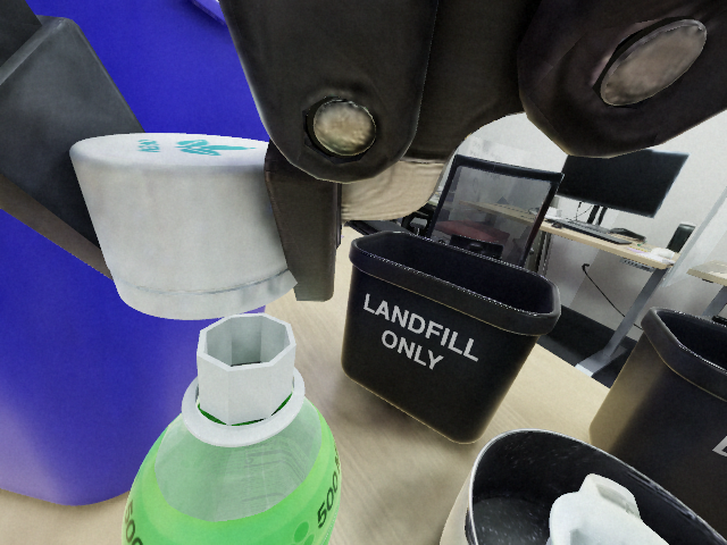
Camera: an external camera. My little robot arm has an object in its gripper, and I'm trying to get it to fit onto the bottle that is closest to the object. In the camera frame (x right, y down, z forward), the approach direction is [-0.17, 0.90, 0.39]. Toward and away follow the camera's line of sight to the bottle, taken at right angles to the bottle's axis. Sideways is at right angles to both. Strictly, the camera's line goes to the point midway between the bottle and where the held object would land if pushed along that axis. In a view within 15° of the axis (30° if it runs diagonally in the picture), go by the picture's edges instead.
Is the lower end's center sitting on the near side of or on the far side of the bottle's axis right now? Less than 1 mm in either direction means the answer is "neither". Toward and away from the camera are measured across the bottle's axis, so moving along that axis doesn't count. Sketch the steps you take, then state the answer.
Lower end at (221, 269), bottle at (248, 337)
Gap along the axis ≈ 25.4 mm
Pushed straight on, it lands at (223, 375)
Its miss has a component of 34.8 px to the near side
Scale that way ≈ 2.79 px/mm
Offset = 34.8 / 2.79 = 12.5 mm
Answer: near side
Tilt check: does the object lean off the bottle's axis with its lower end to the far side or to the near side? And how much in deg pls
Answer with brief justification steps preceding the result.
Lower end at (221, 269)
20 mm back along its center line: (203, 152)
If it were straight, that would be at (219, 152)
The difference has a component of 1.2 px to the near side
At about 0.77 px/mm, that's 1.2 / 0.77 = 1.6 mm
Its upper end leans asin(1.6 / 20) = 5° that way, so its lower end points to the far side
Answer: far side, 5°
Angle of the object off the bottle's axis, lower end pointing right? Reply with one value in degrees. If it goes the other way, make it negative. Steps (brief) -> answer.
Lower end at (221, 269)
20 mm back along its center line: (203, 152)
If it were straight, that would be at (219, 152)
The difference has a component of 15.6 px left
At about 7.49 px/mm, that's 15.6 / 7.49 = 2.1 mm
Its upper end leans asin(2.1 / 20) = 6° that way, so its lower end points right
Answer: 6
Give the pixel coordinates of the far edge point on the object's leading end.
(224, 236)
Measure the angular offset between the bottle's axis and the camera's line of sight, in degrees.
53°
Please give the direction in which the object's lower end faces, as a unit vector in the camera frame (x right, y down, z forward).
[-0.10, 0.86, 0.49]
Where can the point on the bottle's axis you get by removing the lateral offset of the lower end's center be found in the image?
(251, 246)
